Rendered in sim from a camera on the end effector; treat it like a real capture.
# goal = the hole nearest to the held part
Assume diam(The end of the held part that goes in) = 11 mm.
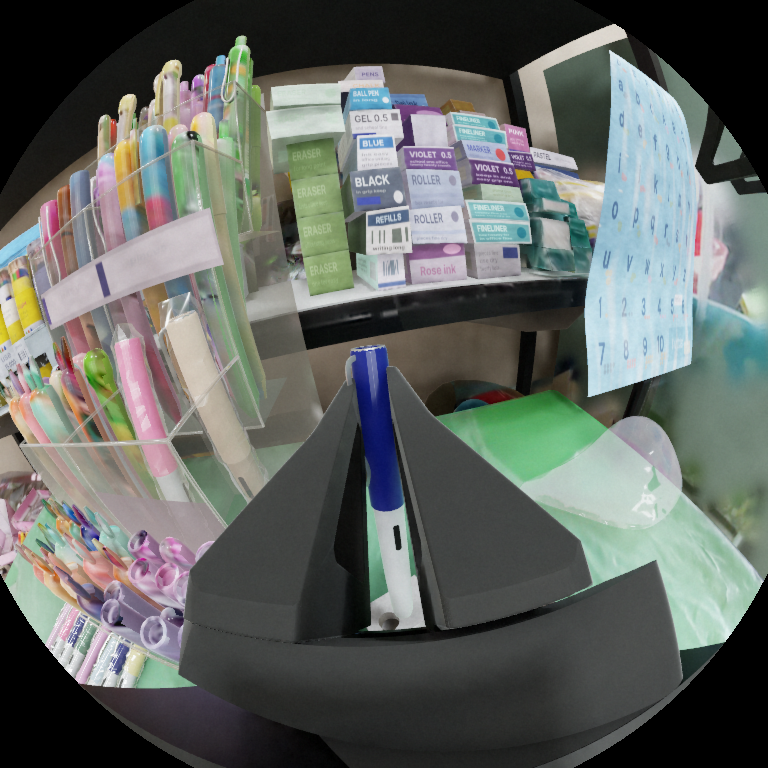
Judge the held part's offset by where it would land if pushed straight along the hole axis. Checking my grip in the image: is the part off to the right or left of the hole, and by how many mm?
Right, 9.2 mm
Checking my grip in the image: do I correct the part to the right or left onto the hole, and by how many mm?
Left, 9.2 mm
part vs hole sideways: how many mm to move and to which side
9.2 mm, left
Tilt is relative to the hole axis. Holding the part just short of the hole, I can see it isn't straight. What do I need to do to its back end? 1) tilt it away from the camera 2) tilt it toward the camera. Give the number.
2
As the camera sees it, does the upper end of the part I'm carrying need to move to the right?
No
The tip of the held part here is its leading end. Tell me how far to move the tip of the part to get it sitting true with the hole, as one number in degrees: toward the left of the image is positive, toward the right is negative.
-5°
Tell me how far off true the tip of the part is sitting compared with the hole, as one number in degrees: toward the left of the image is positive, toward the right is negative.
5°
